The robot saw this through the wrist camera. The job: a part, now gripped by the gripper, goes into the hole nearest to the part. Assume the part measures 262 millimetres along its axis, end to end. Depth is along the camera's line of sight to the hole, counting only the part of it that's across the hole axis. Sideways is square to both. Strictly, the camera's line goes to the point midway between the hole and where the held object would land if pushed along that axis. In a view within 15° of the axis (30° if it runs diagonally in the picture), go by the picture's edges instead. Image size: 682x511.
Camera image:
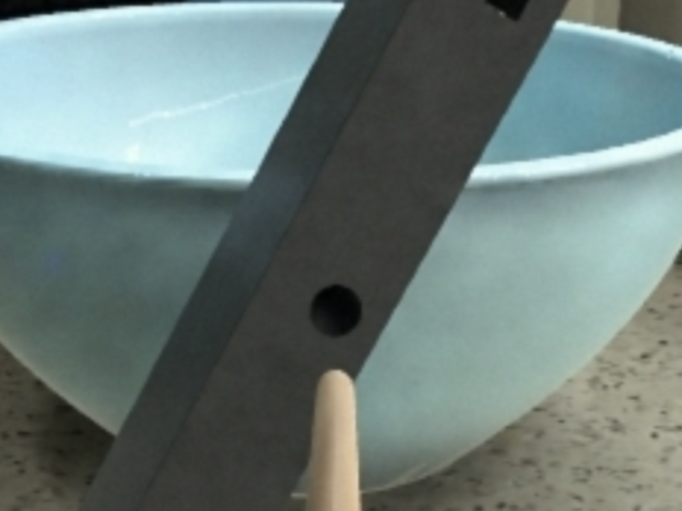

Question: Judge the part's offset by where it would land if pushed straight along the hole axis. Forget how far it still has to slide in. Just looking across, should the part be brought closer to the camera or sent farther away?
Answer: farther away
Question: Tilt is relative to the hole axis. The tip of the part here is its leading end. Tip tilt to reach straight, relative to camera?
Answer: 3.5° toward the camera.
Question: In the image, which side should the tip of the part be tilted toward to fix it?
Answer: Left
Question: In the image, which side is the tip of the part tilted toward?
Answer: Right
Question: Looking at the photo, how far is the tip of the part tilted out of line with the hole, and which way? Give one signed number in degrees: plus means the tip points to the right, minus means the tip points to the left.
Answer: 8.0°
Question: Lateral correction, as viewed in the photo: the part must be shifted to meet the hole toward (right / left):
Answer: Right
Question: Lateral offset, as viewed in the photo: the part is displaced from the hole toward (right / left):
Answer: Left
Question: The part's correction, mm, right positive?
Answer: 2.9 mm
